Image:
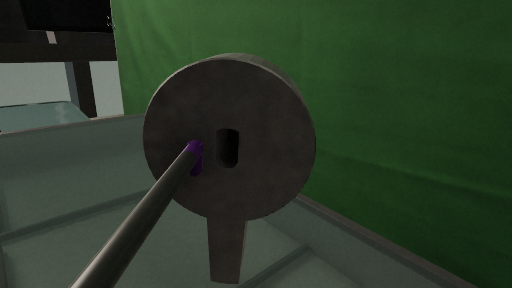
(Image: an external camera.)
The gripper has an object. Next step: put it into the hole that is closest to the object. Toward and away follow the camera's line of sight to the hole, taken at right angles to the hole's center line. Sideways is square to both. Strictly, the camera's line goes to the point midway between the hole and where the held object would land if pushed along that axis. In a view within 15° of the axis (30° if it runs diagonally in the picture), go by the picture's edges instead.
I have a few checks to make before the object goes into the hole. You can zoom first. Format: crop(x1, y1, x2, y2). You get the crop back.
crop(140, 90, 270, 220)
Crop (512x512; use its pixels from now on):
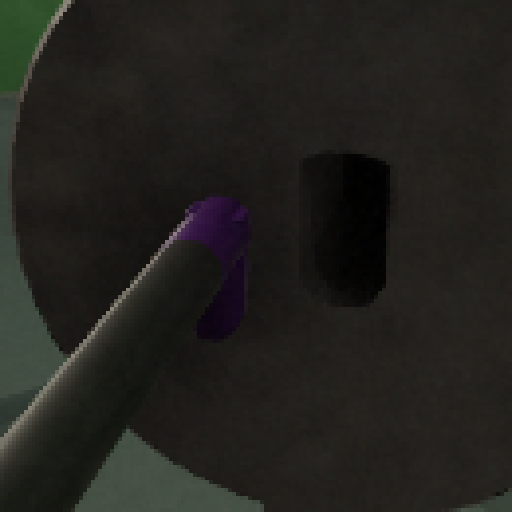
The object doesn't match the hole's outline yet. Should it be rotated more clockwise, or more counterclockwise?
It should be rotated more counterclockwise.
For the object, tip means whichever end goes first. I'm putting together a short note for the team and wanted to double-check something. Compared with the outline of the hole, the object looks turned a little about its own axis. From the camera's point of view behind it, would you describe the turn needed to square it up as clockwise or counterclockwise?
Counterclockwise
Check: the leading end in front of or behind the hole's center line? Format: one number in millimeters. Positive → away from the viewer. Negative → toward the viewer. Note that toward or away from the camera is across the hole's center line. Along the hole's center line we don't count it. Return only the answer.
+5
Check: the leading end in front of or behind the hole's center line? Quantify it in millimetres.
5 mm behind
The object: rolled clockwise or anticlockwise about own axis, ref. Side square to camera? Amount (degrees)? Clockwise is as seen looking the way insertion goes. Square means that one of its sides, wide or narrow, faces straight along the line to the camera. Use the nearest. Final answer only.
29 deg anticlockwise
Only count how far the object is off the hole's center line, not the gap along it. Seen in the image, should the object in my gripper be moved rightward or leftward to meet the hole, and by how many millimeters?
Rightward, 8 mm
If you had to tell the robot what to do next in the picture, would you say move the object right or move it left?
I'd say move it right.
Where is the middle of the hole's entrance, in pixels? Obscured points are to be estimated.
(343, 231)
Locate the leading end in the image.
(224, 258)
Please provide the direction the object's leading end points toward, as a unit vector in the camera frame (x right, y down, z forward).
[0.08, -0.35, 0.93]
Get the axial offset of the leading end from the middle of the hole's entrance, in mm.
6
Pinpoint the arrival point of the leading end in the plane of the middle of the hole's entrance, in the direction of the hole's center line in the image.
(242, 232)
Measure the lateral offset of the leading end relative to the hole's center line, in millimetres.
9
